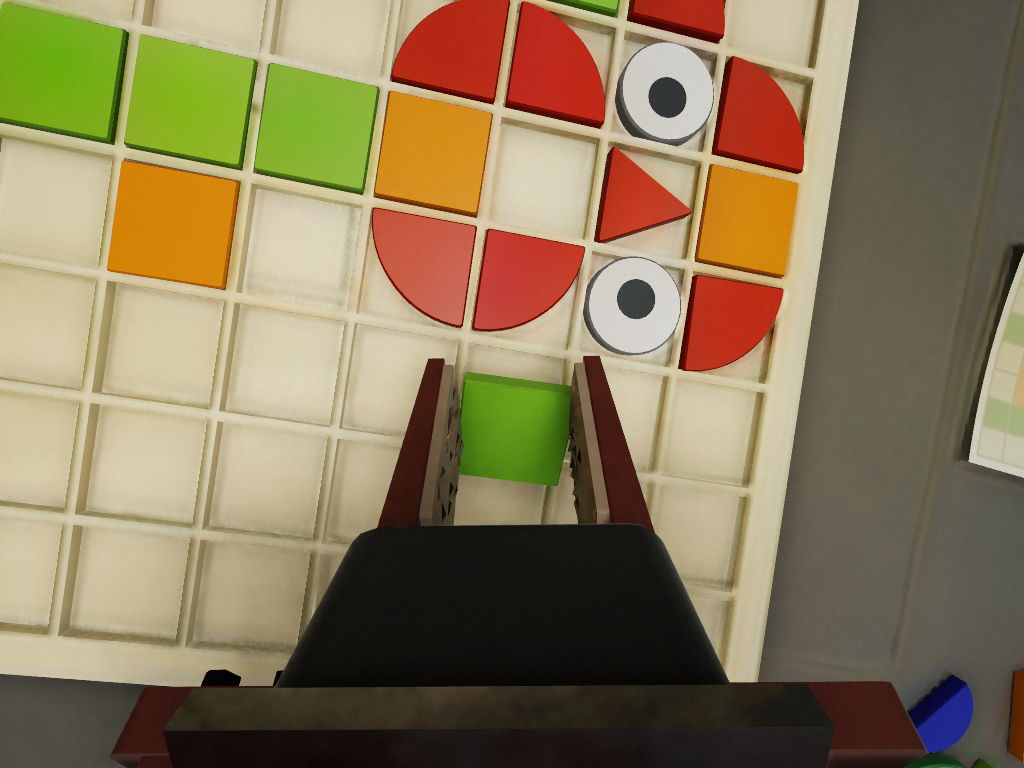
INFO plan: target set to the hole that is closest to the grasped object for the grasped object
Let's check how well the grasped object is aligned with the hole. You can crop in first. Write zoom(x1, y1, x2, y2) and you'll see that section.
zoom(400, 300, 640, 540)
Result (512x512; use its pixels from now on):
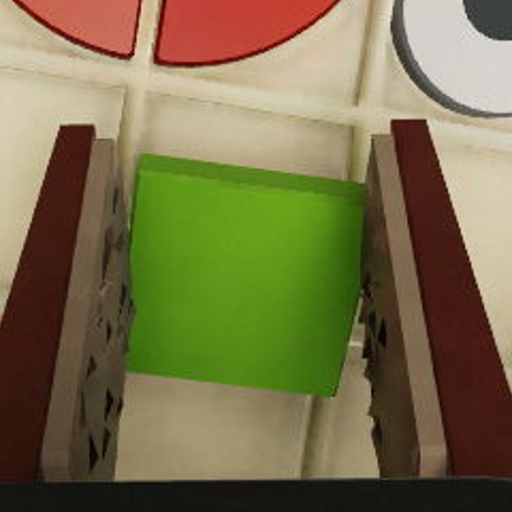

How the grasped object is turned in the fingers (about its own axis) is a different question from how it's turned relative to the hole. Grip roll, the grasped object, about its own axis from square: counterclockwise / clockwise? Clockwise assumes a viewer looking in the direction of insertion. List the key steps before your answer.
Across its leading end, its midline runs from (127, 255) to (354, 285)
Square in the fingers, that would run from (126, 272) to (356, 268)
So it's rolled about 10° clockwise
Answer: Clockwise

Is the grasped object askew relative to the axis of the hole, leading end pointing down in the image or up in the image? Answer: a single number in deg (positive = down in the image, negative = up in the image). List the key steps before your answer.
Leading end at (241, 270)
10 mm back along its center line: (241, 320)
If it were straight, that would be at (253, 281)
The difference has a component of 41.0 px down in the image
At about 9.52 px/mm, that's 41.0 / 9.52 = 4.3 mm
Its tail end leans asin(4.3 / 10) = 25° that way, so its leading end points up in the image
Answer: -25

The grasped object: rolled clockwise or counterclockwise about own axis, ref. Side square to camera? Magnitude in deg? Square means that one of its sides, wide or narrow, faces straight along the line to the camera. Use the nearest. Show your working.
Across its leading end, its midline runs from (127, 255) to (354, 285)
Square to the camera, that would run from (126, 269) to (356, 271)
So it's rolled about 8° clockwise
Answer: Clockwise, 8 degrees

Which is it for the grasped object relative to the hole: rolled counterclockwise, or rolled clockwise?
Counterclockwise

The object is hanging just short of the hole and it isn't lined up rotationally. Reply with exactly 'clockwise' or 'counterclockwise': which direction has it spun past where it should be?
counterclockwise

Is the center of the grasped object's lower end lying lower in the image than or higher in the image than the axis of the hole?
Lower
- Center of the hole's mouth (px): (234, 217)
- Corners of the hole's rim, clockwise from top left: (144, 89), (356, 125), (321, 341), (109, 311)
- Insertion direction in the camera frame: [-0.12, -0.03, 0.99]
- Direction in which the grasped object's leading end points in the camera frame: [0.01, -0.46, 0.89]

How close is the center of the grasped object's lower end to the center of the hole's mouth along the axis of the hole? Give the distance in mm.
Hard to tell from nearly end-on: roughly 0 to 13 mm. A side view would settle it.
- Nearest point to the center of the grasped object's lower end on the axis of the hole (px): (244, 222)
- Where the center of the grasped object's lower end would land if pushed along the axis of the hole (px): (232, 262)
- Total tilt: 27 degrees
